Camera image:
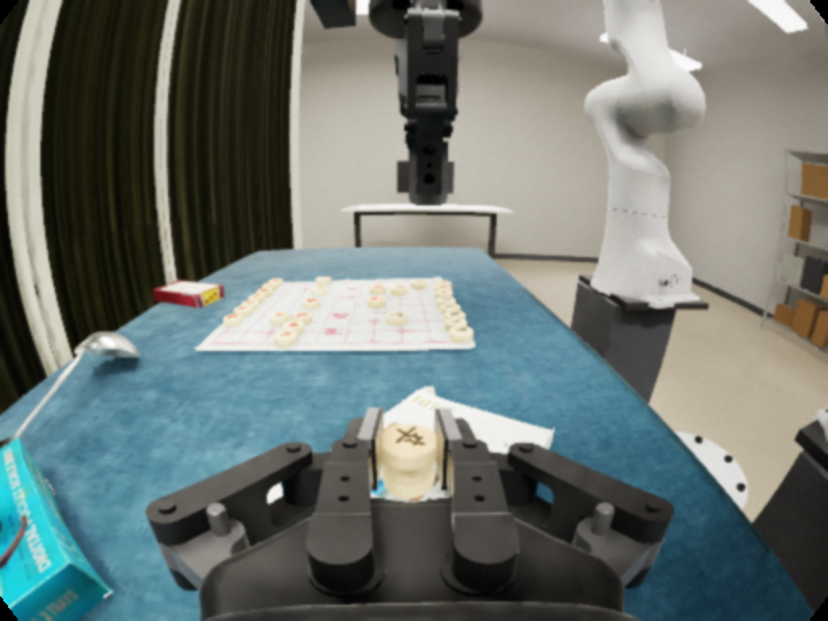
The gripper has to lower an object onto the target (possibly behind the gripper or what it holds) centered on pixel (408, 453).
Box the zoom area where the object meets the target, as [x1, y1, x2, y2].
[330, 380, 500, 550]
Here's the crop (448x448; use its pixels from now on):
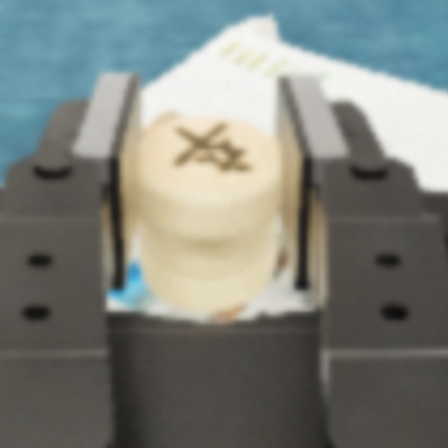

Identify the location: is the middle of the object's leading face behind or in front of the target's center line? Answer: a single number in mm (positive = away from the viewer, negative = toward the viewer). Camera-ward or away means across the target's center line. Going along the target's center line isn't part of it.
-3.8

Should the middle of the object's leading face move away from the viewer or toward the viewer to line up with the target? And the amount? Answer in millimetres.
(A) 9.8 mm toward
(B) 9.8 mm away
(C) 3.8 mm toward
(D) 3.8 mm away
D

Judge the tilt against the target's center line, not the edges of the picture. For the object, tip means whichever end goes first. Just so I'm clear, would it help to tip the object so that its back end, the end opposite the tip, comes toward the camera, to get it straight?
Yes

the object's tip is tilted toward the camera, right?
yes

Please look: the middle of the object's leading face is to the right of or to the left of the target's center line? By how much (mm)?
right, 0.4 mm
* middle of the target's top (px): (206, 193)
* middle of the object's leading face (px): (208, 197)
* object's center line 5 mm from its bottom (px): (209, 174)
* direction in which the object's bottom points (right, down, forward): [-0.01, 0.97, 0.25]
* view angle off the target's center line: 46°
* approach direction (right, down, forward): [0.00, 0.94, 0.34]
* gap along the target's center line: 2.7 mm
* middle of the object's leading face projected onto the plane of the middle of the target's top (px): (209, 208)
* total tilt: 6°
